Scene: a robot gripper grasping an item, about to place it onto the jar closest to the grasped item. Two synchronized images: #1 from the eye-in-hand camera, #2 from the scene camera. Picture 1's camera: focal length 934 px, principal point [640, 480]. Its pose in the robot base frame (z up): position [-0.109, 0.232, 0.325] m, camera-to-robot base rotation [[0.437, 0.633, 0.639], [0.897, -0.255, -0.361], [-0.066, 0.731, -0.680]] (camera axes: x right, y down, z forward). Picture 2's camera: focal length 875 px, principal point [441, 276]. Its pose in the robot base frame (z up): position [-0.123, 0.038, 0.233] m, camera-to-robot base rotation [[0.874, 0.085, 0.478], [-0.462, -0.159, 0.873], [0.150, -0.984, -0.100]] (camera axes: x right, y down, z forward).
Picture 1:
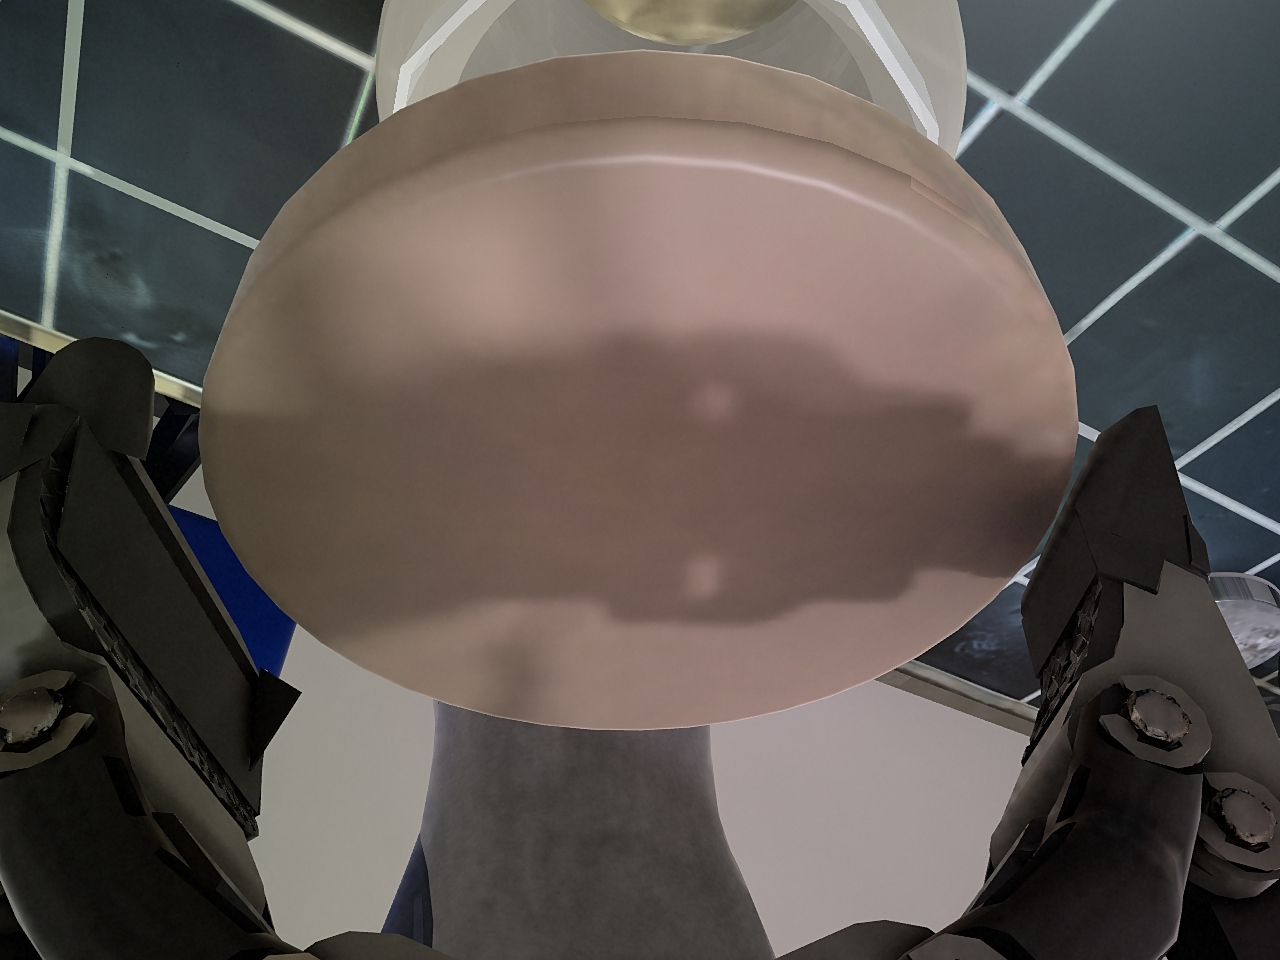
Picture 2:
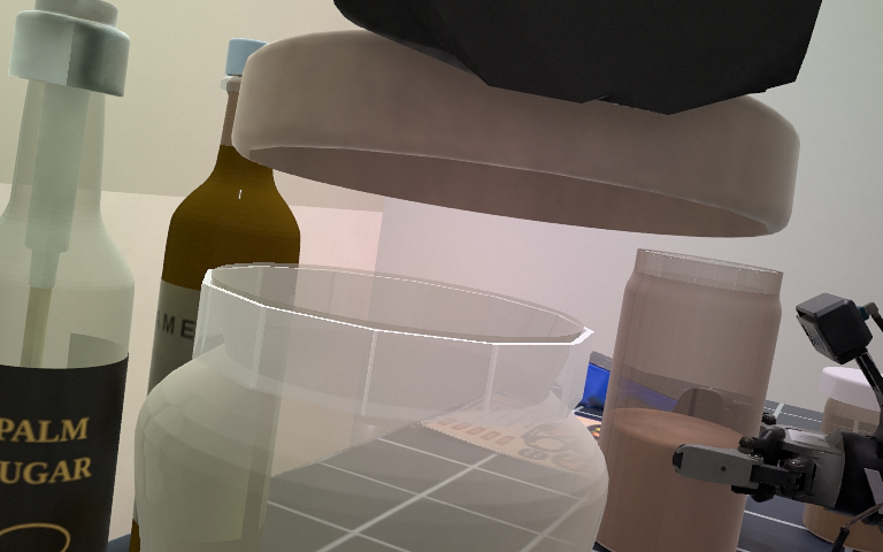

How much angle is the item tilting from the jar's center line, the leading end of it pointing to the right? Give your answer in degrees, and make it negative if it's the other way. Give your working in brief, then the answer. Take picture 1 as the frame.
Leading end at [638, 434]
10 mm back along its center line: [640, 488]
If it were straight, that would be at [633, 487]
The difference has a component of 7.0 px to the right
At about 7.62 px/mm, that's 7.0 / 7.62 = 0.9 mm
Its tail end leans asin(0.9 / 10) = 5° that way, so its leading end points to the left
=> -5
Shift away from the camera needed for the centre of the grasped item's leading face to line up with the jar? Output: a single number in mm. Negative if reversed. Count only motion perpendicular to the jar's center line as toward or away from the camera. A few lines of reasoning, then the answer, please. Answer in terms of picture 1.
Picture 1: leading end at [638, 434], jar at [655, 233]
Picture 2: leading end at [502, 198], jar at [399, 299]
Let g be the gap along the axis, d the offset away from picture 1's camera, and s the offset to the right in picture 1
s ≈ 0.3 mm
In picture 1 it looks 27.0 mm out along the axis: 0.54 g + 0.84 d = 27.0
In picture 2 it looks 22.8 mm out along the axis: 0.99 g - 0.01 d + 0.13 s = 22.8
Solving: g = 23.2 mm, d = 17.3 mm
=> -17.3
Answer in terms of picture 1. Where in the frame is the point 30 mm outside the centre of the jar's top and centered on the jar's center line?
[642, 371]
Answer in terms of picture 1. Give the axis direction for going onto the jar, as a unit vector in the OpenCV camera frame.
[0.07, -0.73, 0.68]
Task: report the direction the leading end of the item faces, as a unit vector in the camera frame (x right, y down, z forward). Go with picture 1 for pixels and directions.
[-0.03, -0.73, 0.68]
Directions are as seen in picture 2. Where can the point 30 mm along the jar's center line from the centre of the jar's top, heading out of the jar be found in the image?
[421, 150]
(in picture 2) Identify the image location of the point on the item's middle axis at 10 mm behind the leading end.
[510, 148]
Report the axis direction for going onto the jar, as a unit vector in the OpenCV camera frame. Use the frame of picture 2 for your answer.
[-0.15, 0.98, 0.10]
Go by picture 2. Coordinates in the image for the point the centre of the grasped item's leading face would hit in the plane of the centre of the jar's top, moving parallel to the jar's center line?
[484, 312]
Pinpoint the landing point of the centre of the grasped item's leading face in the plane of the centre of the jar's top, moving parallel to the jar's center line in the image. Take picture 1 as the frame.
[648, 330]
